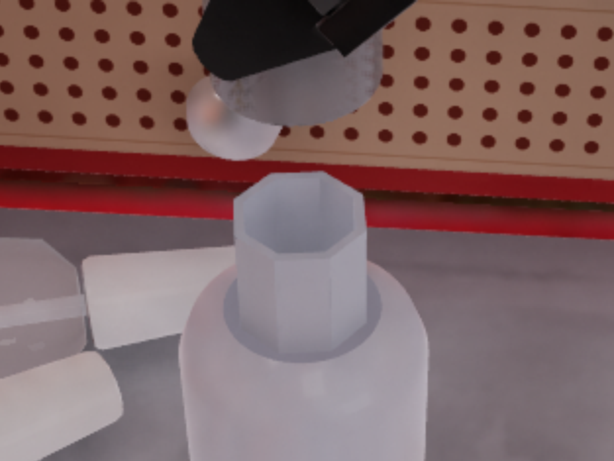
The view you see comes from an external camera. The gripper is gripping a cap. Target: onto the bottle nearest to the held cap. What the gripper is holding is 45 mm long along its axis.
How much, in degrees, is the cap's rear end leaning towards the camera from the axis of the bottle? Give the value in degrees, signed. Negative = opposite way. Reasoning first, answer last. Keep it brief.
If it were straight, the cap would be seen about 53° from end-on
It's seen about 53° from end-on
Its rear end leans 53 - 53 = 0°
=> 0
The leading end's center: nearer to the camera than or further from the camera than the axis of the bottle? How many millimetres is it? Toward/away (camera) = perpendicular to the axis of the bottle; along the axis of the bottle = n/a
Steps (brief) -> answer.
Leading end at [296, 75], bottle at [299, 214]
Gap along the axis ≈ 13.2 mm
Pushed straight on, it lands at [299, 146]
Its miss has a component of 67.9 px further from the camera
Scale that way ≈ 4.45 px/mm
Offset = 67.9 / 4.45 = 15.3 mm
=> 15.3 mm further
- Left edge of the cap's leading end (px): [209, 79]
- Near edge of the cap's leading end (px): [298, 130]
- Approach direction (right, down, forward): [-0.02, 0.69, 0.73]
